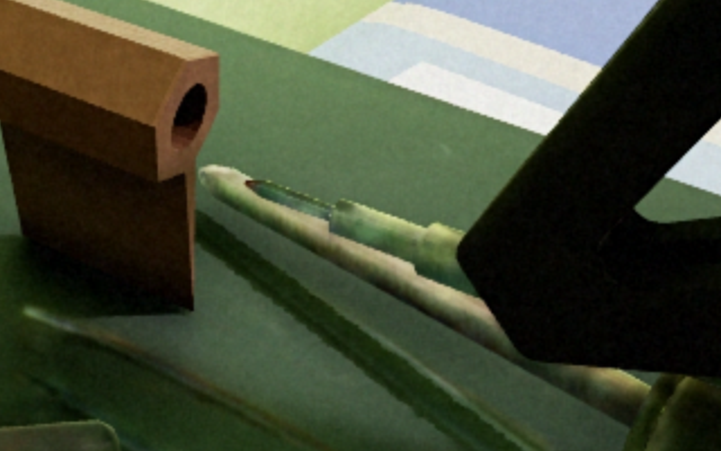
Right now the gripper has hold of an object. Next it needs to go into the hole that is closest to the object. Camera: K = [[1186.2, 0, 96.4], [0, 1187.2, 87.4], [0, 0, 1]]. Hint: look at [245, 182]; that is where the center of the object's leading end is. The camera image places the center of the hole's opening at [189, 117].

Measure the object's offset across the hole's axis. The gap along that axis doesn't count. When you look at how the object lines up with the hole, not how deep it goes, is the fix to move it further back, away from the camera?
No

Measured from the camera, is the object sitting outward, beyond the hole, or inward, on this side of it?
Outward

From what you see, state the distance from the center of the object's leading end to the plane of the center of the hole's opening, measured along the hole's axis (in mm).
9.5 mm

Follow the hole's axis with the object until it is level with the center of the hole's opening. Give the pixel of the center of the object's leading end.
[178, 156]

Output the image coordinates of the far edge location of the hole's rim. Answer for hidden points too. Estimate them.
[201, 122]

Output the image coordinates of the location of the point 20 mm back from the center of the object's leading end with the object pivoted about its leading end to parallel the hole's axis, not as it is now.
[400, 241]

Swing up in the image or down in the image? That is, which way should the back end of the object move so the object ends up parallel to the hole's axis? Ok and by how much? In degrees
down, 1°
